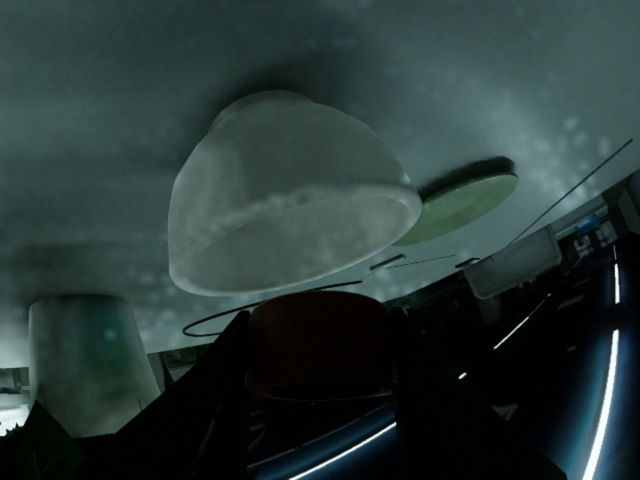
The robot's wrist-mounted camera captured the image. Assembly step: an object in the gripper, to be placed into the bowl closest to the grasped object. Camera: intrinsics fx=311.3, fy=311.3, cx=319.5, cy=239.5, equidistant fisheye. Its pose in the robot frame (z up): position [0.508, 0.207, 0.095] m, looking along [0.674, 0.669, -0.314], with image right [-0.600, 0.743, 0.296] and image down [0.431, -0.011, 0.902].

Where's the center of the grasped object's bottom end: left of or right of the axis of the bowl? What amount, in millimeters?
Left, 0.3 mm

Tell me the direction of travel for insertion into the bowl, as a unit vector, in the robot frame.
[0.00, 0.00, -1.00]

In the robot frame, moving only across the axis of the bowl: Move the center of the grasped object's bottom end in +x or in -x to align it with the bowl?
+x

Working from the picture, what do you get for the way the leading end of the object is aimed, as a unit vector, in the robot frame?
[0.06, 0.38, -0.92]

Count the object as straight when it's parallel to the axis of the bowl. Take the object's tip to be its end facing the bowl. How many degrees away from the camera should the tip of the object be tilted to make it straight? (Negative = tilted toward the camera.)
-18°

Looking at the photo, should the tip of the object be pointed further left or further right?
It should be pointed further left.

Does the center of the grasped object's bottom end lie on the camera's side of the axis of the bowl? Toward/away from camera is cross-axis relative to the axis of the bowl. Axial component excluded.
Yes

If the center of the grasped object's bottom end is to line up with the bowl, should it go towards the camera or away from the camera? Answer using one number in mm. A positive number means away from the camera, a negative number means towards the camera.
4.2
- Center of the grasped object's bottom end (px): (319, 319)
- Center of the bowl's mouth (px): (301, 257)
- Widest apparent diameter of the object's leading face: 139 px
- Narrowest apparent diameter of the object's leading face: 52 px
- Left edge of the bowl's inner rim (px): (196, 289)
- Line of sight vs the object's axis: 69°
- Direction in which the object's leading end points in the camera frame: [-0.02, -0.81, 0.59]
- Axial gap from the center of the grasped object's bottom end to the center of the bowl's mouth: 24.4 mm
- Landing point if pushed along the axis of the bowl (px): (300, 254)
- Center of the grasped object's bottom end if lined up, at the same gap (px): (321, 319)
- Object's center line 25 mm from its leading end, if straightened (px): (341, 386)
